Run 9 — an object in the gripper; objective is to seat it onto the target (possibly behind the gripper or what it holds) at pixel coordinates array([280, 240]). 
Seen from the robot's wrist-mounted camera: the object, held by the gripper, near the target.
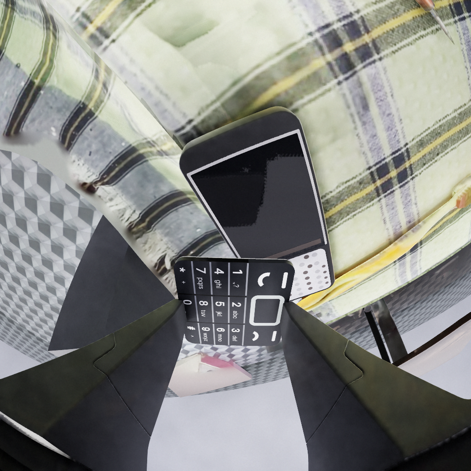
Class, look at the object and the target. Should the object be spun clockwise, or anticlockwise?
anticlockwise
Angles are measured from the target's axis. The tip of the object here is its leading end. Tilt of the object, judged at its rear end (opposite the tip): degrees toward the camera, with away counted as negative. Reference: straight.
14.9°
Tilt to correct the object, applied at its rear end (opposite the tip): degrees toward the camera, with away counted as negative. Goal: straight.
-14.9°
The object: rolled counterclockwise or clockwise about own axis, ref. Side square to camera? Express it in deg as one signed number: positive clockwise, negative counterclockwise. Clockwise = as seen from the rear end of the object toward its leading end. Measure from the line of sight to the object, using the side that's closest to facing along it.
-0.7
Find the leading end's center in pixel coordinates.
(233, 306)
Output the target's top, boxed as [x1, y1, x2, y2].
[170, 104, 337, 309]
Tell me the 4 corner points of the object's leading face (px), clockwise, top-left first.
(174, 255), (295, 258), (278, 341), (187, 338)
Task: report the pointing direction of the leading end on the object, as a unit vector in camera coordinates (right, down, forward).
[0.02, -0.47, 0.88]
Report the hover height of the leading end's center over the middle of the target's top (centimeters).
3.41 cm
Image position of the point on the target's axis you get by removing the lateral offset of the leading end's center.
(297, 298)
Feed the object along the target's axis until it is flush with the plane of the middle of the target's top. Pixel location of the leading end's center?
(228, 245)
